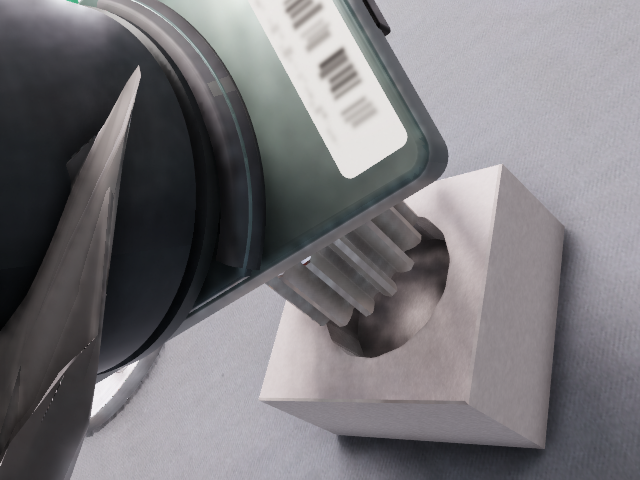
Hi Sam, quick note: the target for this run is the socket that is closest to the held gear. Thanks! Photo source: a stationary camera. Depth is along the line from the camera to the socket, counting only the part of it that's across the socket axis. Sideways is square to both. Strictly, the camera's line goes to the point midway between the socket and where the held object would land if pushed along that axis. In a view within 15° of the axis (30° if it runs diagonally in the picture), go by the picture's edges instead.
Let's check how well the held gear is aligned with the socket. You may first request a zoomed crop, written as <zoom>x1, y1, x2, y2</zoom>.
<zoom>220, 140, 550, 470</zoom>
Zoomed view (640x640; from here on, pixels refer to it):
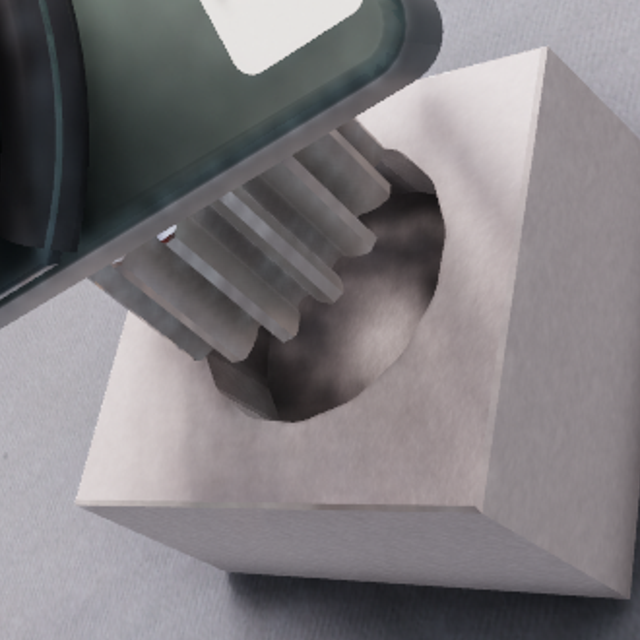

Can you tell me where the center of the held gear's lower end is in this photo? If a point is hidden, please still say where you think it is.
[269, 237]

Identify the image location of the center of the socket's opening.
[316, 278]

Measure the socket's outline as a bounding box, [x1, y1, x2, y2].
[204, 145, 445, 421]

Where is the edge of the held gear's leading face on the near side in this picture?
[348, 289]

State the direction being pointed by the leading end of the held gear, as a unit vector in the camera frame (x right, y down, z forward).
[0.64, 0.56, 0.53]

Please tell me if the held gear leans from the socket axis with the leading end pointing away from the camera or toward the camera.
toward

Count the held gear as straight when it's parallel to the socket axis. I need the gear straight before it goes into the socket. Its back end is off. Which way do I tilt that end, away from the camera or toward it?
Toward the camera.

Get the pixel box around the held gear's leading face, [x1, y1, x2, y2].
[161, 121, 391, 364]

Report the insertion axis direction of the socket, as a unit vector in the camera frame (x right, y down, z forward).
[0.68, 0.46, 0.58]

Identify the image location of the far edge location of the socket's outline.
[239, 225]

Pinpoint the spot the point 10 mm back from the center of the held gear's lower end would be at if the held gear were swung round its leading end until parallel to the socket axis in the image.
[224, 206]

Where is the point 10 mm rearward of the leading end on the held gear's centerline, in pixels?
[227, 199]

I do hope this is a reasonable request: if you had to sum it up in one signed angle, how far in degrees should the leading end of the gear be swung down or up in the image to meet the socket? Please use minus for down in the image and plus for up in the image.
+6°

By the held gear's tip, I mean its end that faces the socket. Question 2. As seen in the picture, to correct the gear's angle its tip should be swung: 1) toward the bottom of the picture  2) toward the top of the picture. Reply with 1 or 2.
2

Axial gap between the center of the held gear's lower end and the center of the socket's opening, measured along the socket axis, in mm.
5.4 mm

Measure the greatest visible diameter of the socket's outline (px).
305 px

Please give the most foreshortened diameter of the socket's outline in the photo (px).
205 px

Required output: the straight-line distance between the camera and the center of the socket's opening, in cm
19.0 cm

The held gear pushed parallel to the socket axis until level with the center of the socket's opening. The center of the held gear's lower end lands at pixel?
[293, 253]

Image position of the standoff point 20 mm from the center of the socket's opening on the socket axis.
[224, 216]

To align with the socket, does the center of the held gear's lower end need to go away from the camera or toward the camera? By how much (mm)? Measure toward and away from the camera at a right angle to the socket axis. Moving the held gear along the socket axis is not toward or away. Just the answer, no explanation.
toward, 7.4 mm

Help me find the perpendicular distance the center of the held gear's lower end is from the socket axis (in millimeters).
7.5 mm
